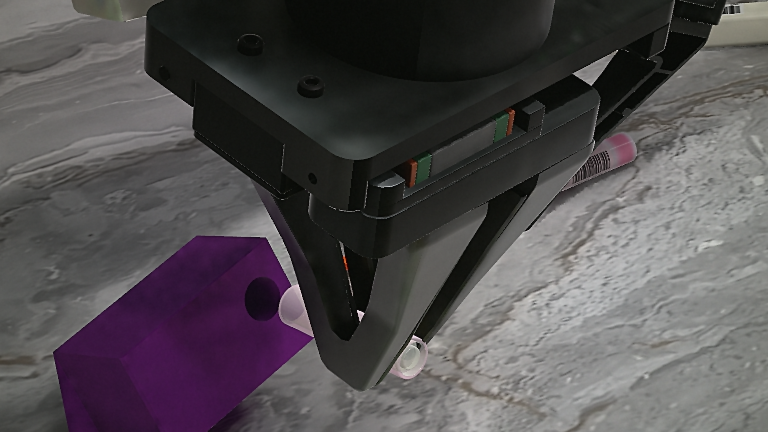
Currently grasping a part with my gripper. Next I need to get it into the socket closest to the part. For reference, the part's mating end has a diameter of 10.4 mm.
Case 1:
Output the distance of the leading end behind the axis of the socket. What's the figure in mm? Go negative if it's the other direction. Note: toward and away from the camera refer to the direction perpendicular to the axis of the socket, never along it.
3.2

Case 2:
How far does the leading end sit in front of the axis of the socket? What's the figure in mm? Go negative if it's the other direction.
-3.2
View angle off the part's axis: 48°
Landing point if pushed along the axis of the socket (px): (272, 302)
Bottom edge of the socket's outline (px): (261, 321)

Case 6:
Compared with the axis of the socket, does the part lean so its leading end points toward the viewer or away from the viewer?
Toward

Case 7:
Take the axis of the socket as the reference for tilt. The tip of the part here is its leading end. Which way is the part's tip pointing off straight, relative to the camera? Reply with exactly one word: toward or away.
toward
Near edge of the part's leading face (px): (278, 304)
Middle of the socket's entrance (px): (262, 299)
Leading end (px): (293, 304)
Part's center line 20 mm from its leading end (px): (350, 330)
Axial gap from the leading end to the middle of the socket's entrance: 8.5 mm
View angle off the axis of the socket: 37°

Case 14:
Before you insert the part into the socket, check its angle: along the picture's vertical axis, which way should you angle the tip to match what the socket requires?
Down

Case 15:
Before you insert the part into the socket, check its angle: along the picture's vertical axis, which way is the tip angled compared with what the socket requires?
Up
